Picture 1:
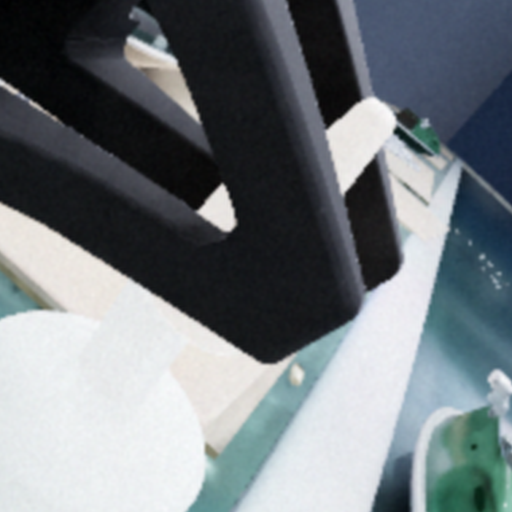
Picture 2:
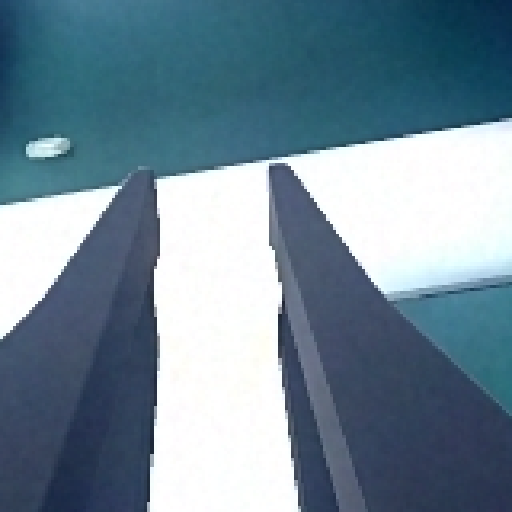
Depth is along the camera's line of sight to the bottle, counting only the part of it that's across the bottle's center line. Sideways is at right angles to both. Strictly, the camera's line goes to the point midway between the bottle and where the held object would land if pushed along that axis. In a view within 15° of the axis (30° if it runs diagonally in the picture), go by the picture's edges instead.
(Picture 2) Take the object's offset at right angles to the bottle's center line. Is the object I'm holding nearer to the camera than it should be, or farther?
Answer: It's farther than it should be.
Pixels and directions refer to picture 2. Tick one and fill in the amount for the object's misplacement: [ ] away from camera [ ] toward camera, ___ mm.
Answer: Away from camera, 2.5 mm
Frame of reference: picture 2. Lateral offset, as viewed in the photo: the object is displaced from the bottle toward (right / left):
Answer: Right
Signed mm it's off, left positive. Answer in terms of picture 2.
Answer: -6.6 mm
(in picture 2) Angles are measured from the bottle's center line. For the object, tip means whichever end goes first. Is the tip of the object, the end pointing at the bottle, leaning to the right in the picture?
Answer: No
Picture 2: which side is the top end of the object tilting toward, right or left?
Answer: right
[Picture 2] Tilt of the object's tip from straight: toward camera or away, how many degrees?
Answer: Toward, 2°
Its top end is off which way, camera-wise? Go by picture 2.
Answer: Away from the camera.
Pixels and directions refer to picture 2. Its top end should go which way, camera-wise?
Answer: Toward the camera.
